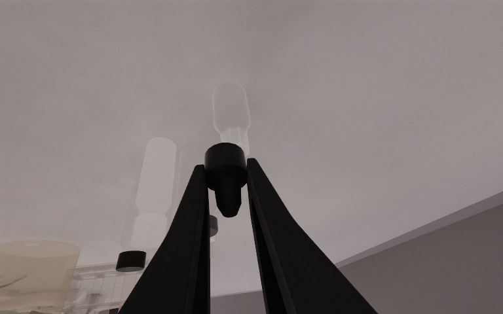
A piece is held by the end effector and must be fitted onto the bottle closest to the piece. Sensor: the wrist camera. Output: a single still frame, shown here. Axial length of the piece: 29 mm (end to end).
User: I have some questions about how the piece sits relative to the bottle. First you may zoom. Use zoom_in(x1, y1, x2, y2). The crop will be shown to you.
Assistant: zoom_in(160, 110, 290, 240)
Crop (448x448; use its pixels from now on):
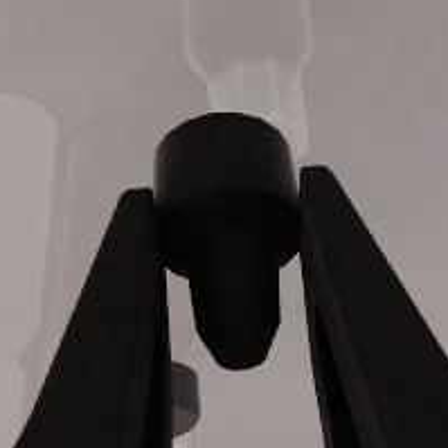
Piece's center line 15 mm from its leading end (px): (230, 252)
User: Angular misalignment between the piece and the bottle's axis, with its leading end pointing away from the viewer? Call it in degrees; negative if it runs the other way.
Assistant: 8.6
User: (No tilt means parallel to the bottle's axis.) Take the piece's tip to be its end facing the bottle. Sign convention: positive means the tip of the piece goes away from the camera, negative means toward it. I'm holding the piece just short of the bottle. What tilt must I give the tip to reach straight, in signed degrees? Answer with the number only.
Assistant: -8.6
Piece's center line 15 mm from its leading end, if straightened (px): (230, 262)
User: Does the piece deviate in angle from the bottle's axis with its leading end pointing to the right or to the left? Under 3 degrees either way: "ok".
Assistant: ok
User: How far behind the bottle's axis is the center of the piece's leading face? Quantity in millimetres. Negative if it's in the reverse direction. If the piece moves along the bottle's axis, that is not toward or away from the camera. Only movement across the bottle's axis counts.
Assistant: -2.4
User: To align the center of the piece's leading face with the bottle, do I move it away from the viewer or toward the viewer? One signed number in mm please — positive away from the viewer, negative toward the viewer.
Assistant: 2.4
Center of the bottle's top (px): (260, 145)
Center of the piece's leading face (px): (223, 163)
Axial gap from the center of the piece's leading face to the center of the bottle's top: 4.3 mm
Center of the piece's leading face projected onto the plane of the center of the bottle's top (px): (221, 138)
